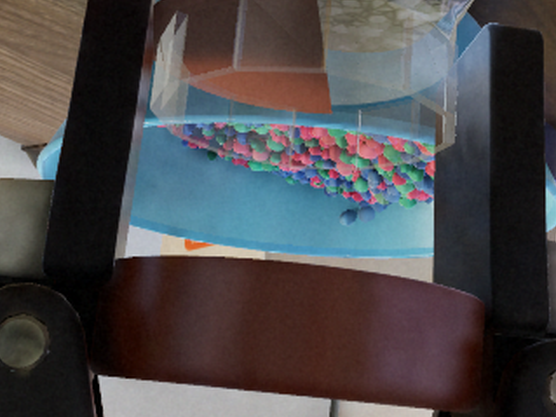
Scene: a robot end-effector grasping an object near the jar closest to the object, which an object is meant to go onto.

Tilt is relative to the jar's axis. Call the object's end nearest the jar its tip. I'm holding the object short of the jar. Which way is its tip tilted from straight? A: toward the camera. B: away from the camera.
A

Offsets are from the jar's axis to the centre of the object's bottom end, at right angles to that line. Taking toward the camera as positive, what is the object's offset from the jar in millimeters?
3.4 mm
